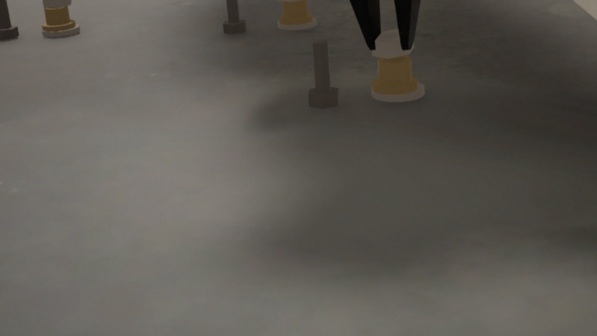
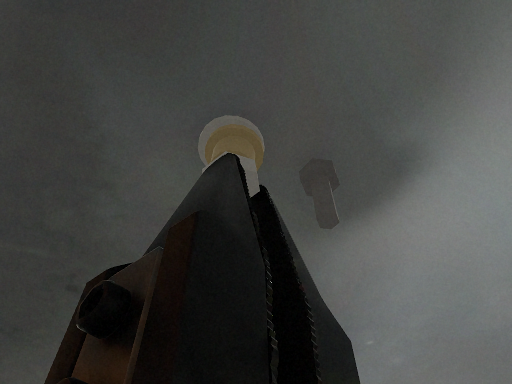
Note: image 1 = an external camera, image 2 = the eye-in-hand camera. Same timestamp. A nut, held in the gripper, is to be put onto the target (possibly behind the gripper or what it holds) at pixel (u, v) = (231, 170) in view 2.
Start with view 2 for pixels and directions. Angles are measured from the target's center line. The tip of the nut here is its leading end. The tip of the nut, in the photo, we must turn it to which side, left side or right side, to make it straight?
right
